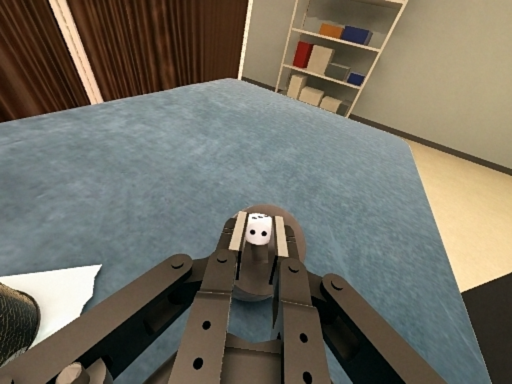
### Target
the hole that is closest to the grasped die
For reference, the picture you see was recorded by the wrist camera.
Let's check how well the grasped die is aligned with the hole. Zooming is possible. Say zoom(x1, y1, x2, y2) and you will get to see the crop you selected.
zoom(190, 170, 310, 290)
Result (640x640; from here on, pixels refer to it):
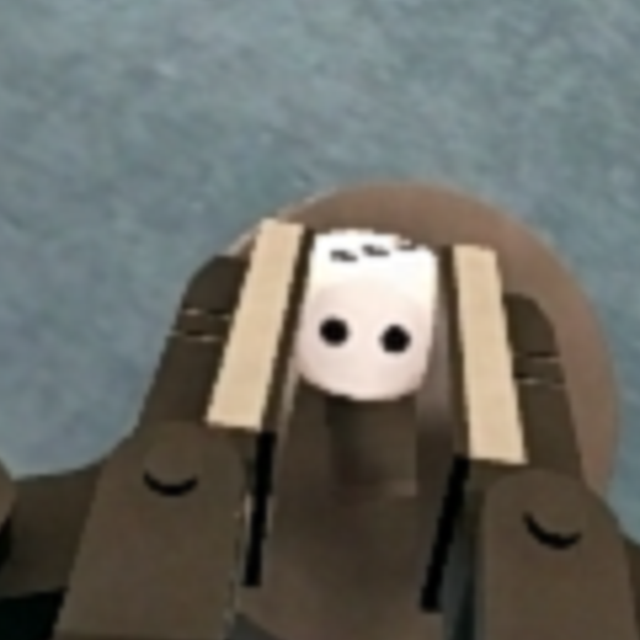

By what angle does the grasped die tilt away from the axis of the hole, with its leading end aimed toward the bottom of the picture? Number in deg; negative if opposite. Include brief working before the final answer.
Leading end at (367, 290)
10 mm back along its center line: (365, 316)
If it were straight, that would be at (385, 293)
The difference has a component of 23.1 px toward the bottom of the picture
At about 7.95 px/mm, that's 23.1 / 7.95 = 2.9 mm
Its back end leans asin(2.9 / 10) = 17° that way, so its leading end points toward the top of the picture
Answer: -17

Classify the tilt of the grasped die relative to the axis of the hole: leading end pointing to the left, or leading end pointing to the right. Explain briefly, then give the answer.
Leading end at (367, 290)
10 mm back along its center line: (365, 316)
If it were straight, that would be at (385, 293)
The difference has a component of 18.1 px to the left
At about 7.61 px/mm, that's 18.1 / 7.61 = 2.4 mm
Its back end leans asin(2.4 / 10) = 14° that way, so its leading end points to the right
Answer: Right

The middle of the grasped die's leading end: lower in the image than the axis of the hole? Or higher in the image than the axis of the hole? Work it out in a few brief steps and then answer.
Leading end at (367, 290), hole at (401, 418)
Gap along the axis ≈ 12.7 mm
Pushed straight in, it lands at (348, 287)
Its miss has a component of 132.4 px toward the top of the picture
Scale that way ≈ 6.84 px/mm
Offset = 132.4 / 6.84 = 19.4 mm
Answer: Higher

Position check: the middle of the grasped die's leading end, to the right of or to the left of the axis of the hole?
Left

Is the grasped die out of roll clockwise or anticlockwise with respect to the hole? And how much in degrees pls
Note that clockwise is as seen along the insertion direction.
11° clockwise

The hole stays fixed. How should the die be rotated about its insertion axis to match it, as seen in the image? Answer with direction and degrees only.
counterclockwise 11 degrees

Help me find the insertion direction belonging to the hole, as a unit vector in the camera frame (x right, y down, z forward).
[-0.21, 0.13, 0.97]

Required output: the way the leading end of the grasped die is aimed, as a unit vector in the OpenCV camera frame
[0.04, -0.16, 0.99]

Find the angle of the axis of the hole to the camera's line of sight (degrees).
18

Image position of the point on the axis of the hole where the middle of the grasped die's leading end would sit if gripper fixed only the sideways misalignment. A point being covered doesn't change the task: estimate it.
(426, 433)
